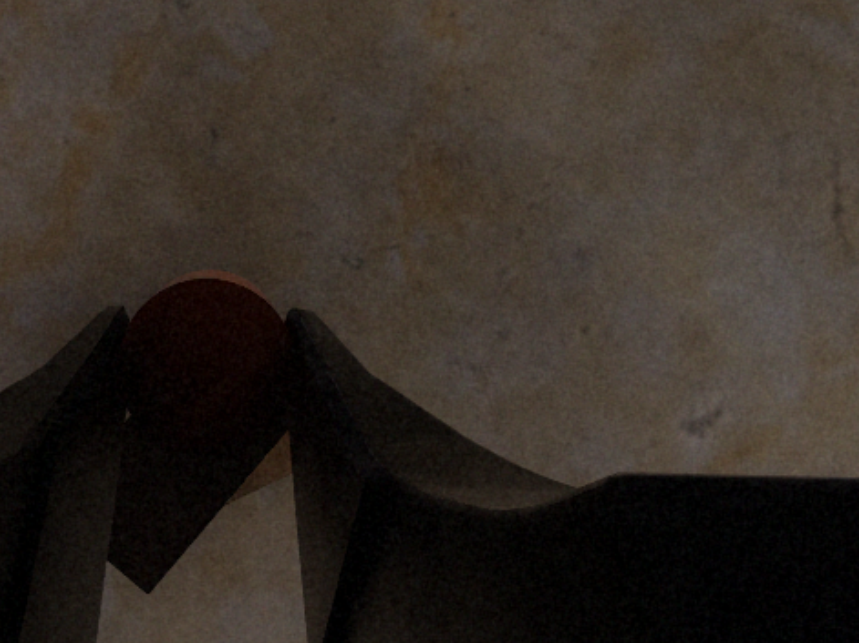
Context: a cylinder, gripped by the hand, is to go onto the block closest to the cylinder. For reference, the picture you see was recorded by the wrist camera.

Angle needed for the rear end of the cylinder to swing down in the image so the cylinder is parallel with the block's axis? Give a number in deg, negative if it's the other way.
+2
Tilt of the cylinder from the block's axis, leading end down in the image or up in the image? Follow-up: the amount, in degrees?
down, 2°
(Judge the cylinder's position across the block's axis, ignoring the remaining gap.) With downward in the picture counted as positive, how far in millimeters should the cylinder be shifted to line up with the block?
+30.3 mm
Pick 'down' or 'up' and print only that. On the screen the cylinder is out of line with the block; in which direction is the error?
up
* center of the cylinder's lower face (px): (210,342)
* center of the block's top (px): (180,457)
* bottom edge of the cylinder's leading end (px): (209,415)
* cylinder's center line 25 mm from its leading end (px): (207,363)
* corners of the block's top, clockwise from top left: (213,315), (315,399), (148,597), (48,513)
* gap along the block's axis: 19.4 mm
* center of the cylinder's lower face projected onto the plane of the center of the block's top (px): (213,326)
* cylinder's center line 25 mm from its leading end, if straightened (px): (203,369)
